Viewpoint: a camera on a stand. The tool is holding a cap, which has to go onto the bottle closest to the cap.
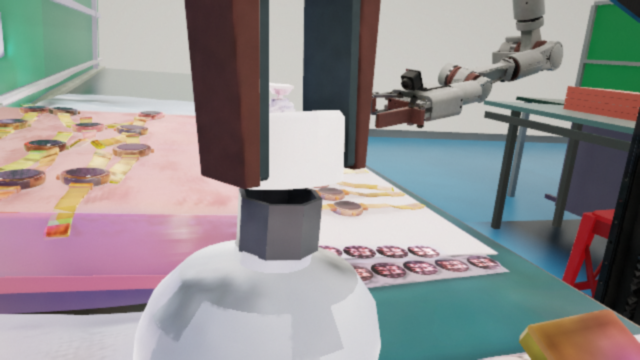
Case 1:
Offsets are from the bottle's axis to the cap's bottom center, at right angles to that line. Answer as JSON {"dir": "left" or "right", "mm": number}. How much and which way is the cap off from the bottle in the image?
{"dir": "right", "mm": 3.2}
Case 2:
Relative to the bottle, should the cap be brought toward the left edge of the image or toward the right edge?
It should be brought toward the left edge.
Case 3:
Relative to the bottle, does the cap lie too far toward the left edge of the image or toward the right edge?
It lies too far toward the right edge.
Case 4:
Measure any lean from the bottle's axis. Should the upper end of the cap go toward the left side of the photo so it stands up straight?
No
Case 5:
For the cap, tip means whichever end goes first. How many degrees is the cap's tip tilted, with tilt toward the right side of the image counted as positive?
8°
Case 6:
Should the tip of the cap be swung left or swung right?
It should be swung left.
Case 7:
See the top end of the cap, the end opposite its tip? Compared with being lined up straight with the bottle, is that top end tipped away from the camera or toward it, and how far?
Away from the camera, 8 degrees.
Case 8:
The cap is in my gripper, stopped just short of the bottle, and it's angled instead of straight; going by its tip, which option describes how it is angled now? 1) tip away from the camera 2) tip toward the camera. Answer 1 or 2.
2
